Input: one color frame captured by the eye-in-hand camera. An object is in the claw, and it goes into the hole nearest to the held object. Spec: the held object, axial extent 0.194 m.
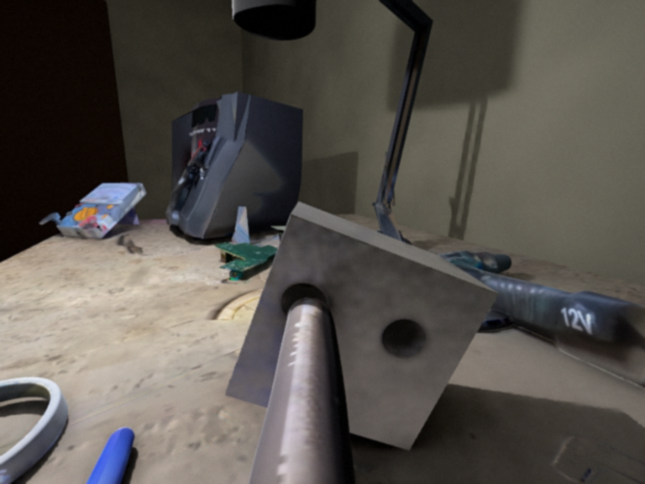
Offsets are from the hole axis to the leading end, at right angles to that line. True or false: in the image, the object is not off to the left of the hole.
True
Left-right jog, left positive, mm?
2.9 mm
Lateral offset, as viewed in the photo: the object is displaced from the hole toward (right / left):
Right
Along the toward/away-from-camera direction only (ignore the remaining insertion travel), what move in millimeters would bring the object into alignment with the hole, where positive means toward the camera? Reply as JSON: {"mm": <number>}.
{"mm": 5.1}
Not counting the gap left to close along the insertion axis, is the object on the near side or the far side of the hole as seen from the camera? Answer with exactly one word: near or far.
far
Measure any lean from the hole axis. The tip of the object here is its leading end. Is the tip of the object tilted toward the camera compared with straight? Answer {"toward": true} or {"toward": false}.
{"toward": false}
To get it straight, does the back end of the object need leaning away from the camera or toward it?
Away from the camera
